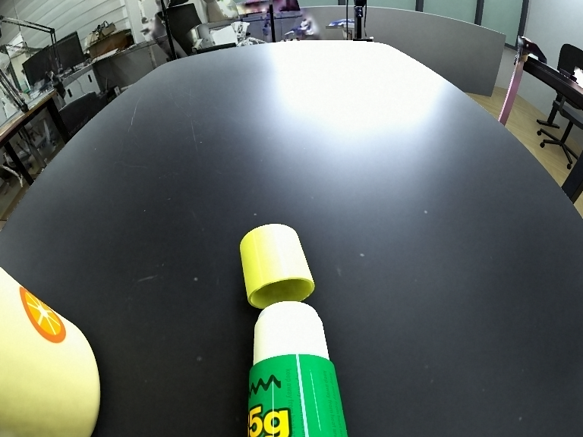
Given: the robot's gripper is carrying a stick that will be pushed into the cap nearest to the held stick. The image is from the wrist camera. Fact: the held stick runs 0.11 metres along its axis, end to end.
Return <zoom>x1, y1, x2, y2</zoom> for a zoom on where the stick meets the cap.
<zoom>100, 157, 380, 437</zoom>
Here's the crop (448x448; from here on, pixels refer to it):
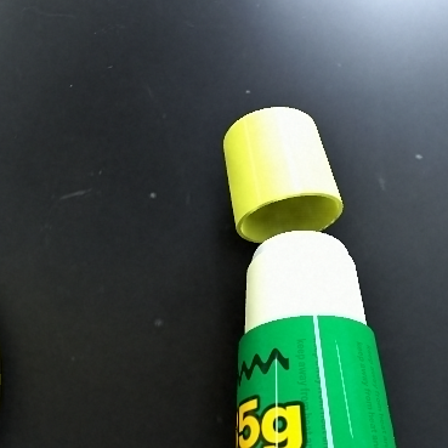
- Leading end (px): x=300, y=260
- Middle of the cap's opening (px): x=290, y=221
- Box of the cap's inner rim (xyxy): [241, 195, 337, 242]
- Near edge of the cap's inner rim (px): x=284, y=198
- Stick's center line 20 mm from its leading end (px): x=305, y=327
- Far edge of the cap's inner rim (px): x=295, y=239
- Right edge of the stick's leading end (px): x=348, y=253
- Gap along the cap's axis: 12.7 mm
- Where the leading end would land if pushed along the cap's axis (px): x=289, y=218
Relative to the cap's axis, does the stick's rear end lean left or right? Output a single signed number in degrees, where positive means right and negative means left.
-8
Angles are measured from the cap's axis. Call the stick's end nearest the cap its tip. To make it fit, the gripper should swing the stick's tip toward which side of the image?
Left
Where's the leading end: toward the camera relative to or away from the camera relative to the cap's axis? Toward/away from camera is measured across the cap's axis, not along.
Toward
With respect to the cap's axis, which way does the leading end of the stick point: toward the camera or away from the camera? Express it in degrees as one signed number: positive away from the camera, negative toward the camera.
+20
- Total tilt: 21 deg
